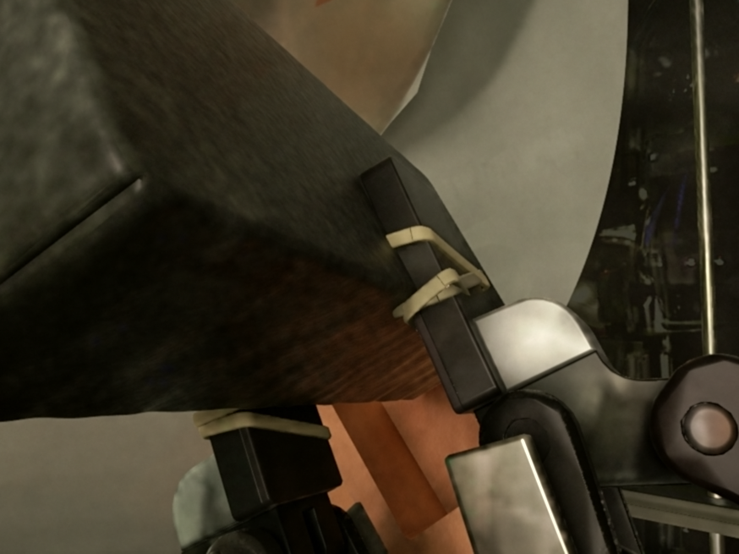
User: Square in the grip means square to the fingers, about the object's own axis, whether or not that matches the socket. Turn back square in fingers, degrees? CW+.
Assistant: +4.3°
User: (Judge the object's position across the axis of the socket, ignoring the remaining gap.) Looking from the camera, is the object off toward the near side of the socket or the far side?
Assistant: Near side
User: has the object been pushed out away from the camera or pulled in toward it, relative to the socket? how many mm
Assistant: pulled in toward the camera, 1.2 mm
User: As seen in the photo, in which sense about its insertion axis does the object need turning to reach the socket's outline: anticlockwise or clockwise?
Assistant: anticlockwise
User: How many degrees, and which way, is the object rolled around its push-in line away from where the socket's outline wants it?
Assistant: 5.6° clockwise.
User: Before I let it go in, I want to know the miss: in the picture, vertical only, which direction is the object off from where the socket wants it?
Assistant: Up
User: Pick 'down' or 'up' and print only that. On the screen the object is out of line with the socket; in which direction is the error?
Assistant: up
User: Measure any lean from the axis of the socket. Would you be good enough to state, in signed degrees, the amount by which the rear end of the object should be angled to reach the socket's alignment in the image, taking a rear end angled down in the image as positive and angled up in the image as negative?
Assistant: -2.6°
